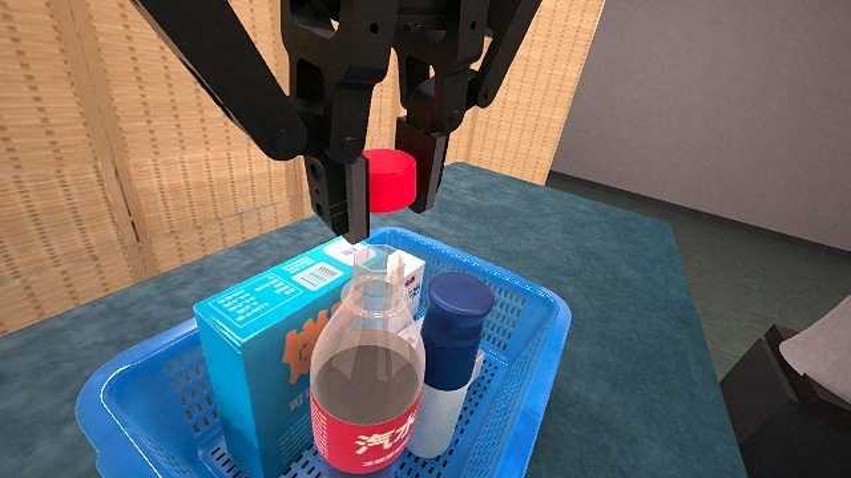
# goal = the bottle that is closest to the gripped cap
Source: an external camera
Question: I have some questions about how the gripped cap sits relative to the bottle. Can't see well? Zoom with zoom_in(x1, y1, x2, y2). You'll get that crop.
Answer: zoom_in(310, 110, 490, 290)
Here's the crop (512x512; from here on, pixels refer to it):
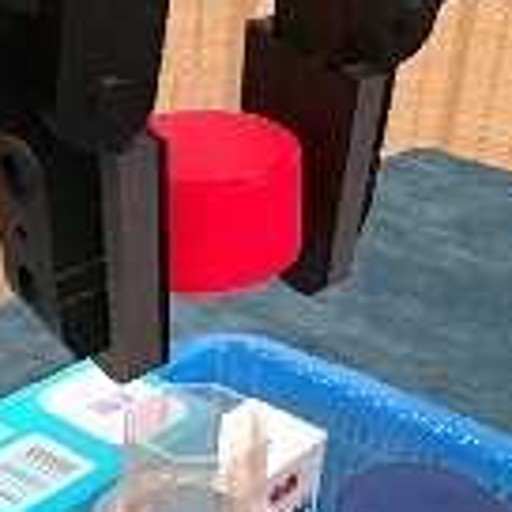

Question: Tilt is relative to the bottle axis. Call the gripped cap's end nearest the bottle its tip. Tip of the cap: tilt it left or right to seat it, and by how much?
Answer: Left by 8°

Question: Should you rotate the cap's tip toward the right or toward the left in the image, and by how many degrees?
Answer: Toward the left, 8°

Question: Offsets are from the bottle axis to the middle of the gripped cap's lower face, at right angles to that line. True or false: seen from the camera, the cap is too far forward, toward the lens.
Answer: False

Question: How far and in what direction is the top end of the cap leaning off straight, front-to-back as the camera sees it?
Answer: 5° toward the camera

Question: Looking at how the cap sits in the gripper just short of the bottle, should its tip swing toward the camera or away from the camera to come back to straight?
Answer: Its tip should swing 5° toward the camera.

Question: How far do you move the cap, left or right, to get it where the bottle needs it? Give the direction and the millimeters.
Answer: 1.6 mm right

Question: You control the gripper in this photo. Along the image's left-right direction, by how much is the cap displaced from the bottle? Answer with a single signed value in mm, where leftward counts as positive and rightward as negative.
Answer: +1.6 mm
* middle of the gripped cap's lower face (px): (202, 250)
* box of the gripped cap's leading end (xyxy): [102, 208, 300, 299]
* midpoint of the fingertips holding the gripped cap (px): (204, 265)
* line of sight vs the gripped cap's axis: 63 degrees
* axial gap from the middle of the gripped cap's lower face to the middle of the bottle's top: 27.2 mm
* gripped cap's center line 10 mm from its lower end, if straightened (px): (208, 184)
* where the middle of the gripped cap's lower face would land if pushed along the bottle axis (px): (188, 406)
